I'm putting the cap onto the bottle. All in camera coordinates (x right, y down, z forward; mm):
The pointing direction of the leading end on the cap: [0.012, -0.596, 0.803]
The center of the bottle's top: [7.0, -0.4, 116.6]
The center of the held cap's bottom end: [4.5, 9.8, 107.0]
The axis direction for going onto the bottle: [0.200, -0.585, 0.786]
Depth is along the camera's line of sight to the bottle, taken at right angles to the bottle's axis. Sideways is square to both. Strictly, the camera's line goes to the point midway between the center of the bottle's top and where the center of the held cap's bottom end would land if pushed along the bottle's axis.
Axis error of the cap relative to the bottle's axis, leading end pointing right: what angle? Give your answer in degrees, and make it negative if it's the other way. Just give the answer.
-11

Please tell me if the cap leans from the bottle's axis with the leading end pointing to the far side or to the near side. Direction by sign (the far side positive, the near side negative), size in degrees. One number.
+2

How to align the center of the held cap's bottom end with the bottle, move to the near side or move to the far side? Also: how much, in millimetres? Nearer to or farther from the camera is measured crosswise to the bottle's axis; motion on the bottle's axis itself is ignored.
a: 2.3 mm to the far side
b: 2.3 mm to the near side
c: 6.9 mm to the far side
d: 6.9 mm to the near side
b

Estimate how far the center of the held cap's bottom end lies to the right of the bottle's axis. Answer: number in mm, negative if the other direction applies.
+0.7
